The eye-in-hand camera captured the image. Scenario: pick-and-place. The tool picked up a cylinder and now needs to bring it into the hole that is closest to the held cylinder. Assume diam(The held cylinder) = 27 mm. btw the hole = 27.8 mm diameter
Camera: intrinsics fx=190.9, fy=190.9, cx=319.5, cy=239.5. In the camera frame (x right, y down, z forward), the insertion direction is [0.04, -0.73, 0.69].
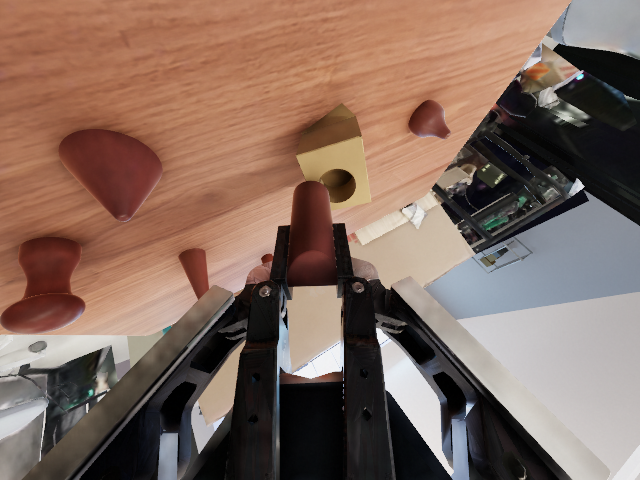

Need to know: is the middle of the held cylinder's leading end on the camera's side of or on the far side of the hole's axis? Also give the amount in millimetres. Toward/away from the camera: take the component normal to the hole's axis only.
Far side, 7.9 mm
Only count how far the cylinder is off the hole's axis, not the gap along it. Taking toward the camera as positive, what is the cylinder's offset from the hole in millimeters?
-7.9 mm
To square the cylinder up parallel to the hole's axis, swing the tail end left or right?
Left
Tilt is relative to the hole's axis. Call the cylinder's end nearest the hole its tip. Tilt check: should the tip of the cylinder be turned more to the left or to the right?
right
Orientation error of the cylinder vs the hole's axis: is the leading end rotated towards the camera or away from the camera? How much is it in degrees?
0°
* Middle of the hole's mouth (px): (336, 187)
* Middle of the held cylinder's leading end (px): (311, 196)
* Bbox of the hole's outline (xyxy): [317, 168, 355, 202]
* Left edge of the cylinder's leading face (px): (293, 196)
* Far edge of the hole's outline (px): (334, 202)
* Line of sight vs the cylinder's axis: 34°
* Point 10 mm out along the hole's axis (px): (336, 194)
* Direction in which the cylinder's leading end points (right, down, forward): [-0.04, -0.73, 0.68]
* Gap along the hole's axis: 2.1 mm
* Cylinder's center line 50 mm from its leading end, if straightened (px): (304, 246)
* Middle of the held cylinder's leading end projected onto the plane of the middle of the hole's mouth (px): (311, 195)
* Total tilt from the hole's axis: 5°
